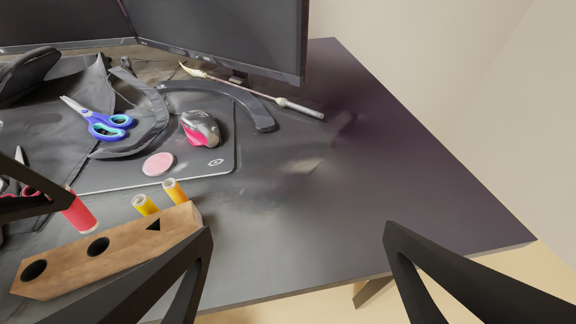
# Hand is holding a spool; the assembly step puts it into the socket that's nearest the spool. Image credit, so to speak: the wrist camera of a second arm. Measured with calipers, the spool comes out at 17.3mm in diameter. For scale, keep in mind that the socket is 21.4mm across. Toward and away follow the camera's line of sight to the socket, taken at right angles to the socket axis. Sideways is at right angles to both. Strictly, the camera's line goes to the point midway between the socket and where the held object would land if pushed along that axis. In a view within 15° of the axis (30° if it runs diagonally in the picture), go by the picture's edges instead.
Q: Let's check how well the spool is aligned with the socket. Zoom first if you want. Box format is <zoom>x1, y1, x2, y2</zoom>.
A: <zoom>30, 180, 140, 290</zoom>
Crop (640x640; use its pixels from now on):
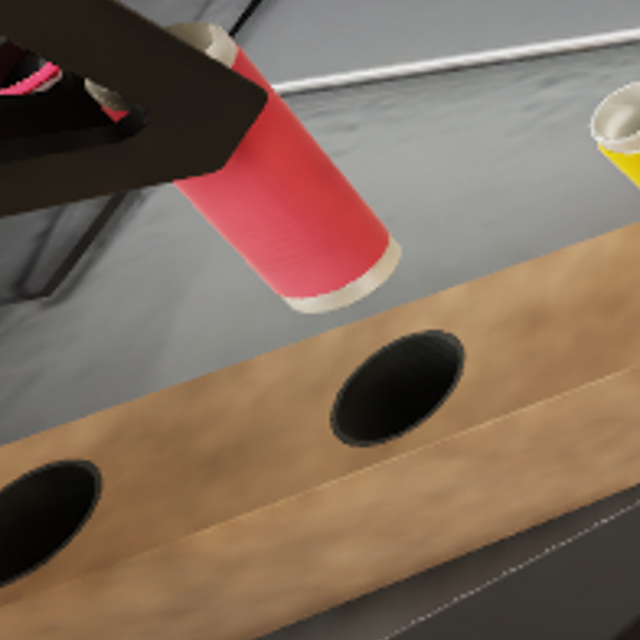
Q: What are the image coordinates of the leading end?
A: (346, 275)
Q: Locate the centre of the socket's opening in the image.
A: (398, 386)
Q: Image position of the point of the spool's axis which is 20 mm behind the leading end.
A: (286, 206)
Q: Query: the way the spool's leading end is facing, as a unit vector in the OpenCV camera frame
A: [-0.02, 0.80, 0.60]
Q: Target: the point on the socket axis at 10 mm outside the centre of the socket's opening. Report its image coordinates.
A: (364, 366)
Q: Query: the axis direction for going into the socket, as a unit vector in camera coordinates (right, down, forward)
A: [0.02, 0.68, 0.73]
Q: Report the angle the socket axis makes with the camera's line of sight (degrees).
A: 45
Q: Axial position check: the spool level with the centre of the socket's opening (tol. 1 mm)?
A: No
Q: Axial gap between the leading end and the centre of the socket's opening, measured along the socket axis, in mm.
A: 30.4 mm
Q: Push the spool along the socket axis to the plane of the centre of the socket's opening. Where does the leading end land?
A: (450, 342)
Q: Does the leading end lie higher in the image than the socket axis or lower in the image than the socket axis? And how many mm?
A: 10.4 mm higher
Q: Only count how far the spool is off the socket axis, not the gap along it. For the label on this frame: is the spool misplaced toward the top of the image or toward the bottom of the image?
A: Top
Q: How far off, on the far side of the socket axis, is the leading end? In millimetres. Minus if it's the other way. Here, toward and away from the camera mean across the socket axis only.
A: -1.1
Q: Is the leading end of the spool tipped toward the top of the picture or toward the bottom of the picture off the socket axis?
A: Down
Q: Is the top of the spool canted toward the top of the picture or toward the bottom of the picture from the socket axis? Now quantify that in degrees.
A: 10° up
